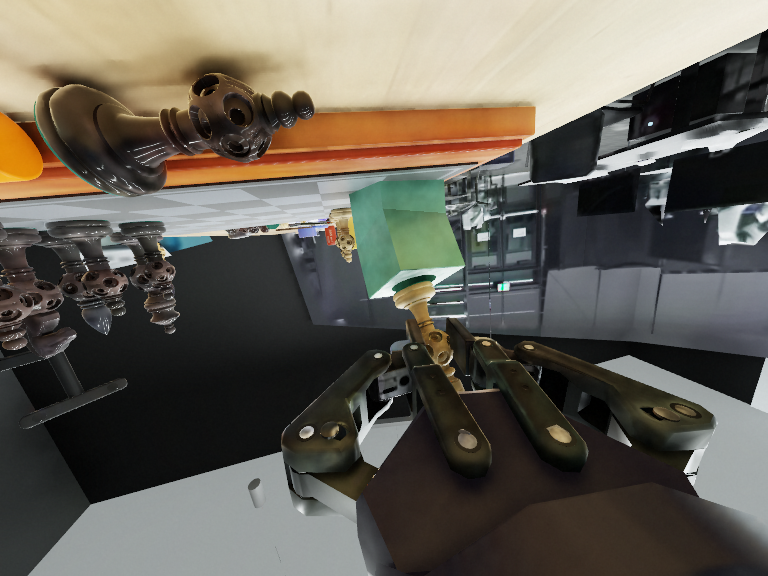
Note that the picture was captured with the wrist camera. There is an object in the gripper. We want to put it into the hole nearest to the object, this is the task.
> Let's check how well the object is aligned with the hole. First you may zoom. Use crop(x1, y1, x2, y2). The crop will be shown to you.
crop(310, 240, 480, 410)
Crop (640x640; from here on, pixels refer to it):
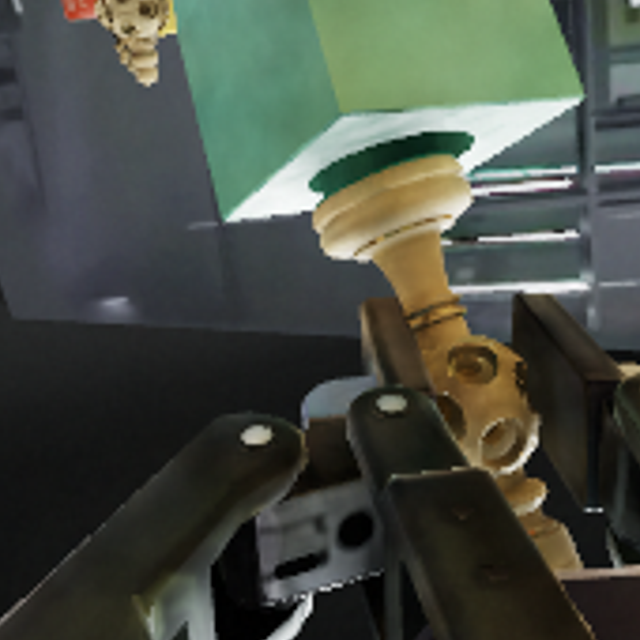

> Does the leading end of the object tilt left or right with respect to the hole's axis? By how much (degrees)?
left, 4.3°

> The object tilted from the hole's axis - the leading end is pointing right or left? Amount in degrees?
left, 4.3°

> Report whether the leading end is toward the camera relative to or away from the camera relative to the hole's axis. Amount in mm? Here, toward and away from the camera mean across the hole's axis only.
Hard to tell from this view: probably between 9.0 mm toward and 4.0 mm away. A closer look or another angle would help.

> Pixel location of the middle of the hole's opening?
[391, 165]

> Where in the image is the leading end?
[383, 183]

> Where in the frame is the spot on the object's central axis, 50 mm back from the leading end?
[482, 441]

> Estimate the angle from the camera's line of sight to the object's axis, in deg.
77.4°

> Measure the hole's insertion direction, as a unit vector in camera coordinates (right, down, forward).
[-0.25, -0.93, 0.28]

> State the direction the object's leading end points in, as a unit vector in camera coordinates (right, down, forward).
[-0.32, -0.91, 0.26]

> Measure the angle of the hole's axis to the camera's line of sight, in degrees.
75.0°

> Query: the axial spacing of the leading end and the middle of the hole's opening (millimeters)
4.4 mm

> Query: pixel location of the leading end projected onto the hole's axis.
[397, 185]

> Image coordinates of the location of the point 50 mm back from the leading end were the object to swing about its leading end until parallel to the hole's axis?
[462, 447]

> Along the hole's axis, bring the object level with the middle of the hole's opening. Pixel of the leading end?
[377, 162]

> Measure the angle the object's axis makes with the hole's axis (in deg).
4.5°
